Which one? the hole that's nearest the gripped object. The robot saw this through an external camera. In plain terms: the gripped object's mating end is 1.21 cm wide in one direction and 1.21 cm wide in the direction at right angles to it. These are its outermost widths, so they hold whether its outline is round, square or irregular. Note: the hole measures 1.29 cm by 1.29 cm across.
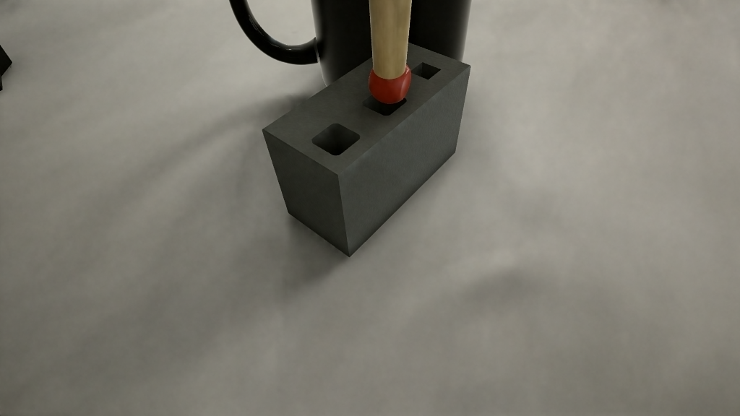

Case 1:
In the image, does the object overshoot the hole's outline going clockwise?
No.
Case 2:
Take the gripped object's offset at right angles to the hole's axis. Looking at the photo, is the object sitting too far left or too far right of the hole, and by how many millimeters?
Too far right, 1.9 mm
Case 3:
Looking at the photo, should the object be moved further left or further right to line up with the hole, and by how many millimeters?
Further left, 1.9 mm
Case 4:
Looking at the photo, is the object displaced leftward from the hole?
No
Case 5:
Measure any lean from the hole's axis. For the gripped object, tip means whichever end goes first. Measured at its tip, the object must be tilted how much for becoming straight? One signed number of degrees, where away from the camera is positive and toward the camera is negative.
-9°
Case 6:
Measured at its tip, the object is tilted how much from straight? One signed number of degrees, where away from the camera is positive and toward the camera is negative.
+9°
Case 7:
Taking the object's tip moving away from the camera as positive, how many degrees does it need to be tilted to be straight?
-9°
